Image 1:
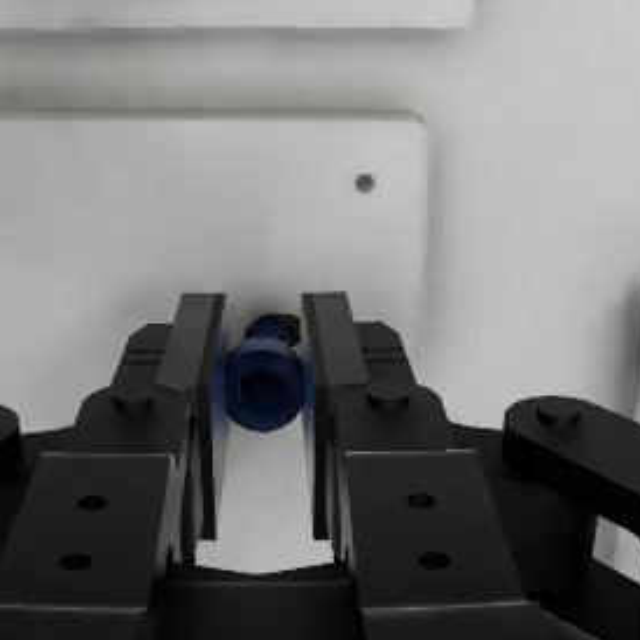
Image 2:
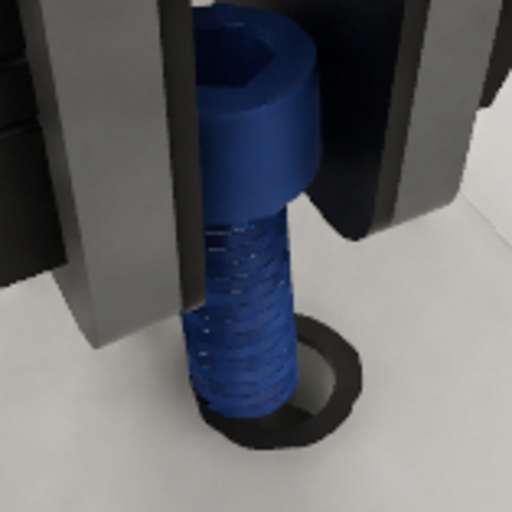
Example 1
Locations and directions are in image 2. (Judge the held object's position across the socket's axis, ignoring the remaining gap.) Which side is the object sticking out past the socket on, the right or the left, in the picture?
left

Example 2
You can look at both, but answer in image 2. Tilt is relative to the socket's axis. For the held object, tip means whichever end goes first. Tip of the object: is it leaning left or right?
Right.

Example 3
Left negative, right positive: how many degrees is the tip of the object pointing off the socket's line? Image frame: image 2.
1.9°

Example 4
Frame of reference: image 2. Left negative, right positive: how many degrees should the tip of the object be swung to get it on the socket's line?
-1.9°

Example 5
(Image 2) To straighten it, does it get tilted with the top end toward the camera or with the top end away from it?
Top toward

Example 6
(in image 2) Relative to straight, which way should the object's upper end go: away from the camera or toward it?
Its upper end should go toward the camera.
